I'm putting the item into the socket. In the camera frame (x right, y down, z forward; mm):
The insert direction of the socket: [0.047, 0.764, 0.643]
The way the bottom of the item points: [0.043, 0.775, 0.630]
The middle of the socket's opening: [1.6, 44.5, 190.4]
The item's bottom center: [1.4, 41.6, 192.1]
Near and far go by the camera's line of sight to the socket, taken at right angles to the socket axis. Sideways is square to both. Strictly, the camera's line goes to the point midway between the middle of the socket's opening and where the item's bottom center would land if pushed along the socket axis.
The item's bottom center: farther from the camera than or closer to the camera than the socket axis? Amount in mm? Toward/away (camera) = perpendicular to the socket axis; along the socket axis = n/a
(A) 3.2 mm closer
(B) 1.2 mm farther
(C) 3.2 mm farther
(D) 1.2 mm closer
C
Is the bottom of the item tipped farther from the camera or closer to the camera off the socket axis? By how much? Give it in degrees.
Closer, 1°
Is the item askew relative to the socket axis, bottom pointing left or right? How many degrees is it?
0°
